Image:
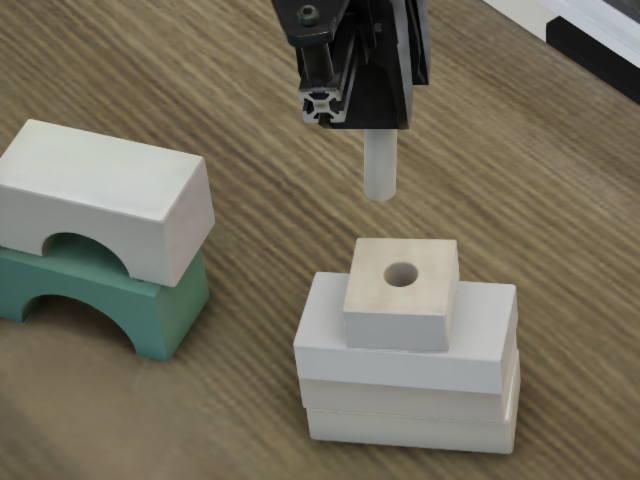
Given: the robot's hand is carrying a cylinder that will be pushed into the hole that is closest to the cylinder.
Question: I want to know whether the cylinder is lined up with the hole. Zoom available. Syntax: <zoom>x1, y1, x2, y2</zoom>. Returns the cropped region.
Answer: <zoom>250, 60, 540, 350</zoom>
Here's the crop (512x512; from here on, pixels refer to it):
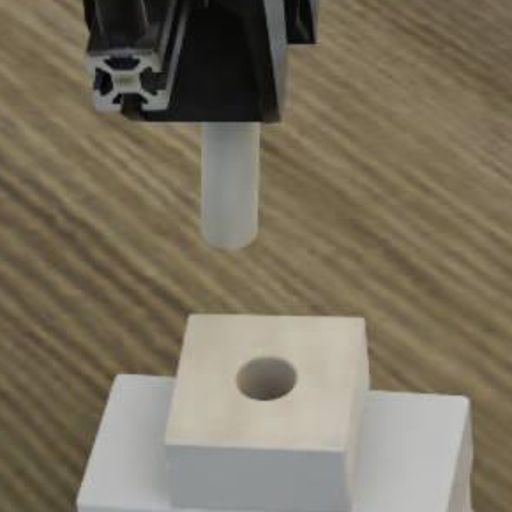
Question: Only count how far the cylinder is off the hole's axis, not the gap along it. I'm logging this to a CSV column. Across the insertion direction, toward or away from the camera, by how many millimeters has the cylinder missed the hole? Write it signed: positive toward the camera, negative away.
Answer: 2.1
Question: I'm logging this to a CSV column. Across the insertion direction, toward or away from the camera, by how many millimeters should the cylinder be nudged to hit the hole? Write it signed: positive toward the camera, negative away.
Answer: -2.1
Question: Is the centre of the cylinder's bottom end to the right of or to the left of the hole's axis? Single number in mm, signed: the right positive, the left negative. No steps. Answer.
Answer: -3.4
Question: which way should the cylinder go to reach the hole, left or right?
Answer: right
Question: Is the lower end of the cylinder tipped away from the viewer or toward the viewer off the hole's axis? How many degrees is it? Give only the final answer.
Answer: away, 1.4 deg
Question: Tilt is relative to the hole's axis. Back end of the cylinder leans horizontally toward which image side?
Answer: Right
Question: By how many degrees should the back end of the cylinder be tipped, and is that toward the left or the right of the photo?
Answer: 5.0°, toward the left.
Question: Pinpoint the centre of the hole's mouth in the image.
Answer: (266, 377)
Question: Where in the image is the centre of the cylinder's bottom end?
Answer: (229, 230)
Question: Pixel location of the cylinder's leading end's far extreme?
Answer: (227, 210)
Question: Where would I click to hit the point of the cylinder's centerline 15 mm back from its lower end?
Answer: (230, 159)
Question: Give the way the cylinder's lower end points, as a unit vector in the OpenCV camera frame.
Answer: [0.01, 0.70, 0.71]
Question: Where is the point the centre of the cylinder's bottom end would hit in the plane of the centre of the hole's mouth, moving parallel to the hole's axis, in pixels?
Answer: (245, 388)
